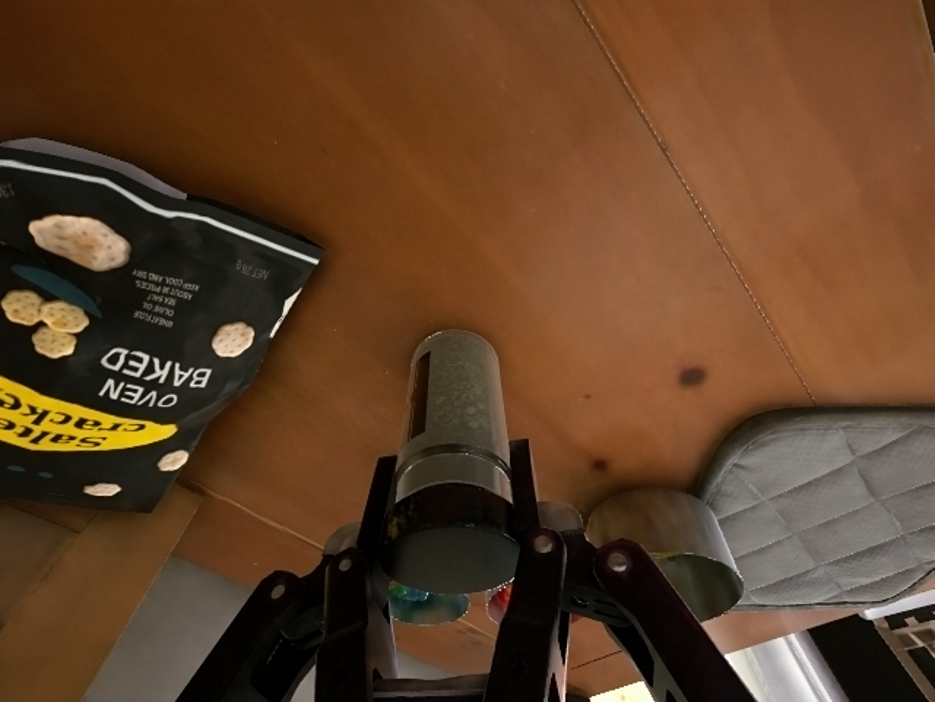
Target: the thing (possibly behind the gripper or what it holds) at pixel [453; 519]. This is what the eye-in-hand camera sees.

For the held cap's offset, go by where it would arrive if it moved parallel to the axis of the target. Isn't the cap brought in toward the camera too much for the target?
Yes

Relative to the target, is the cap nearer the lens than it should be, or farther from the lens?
Nearer

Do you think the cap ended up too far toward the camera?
Yes

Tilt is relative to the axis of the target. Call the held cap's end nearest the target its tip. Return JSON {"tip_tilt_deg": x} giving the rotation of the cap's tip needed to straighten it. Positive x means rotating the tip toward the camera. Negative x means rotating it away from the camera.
{"tip_tilt_deg": -4}
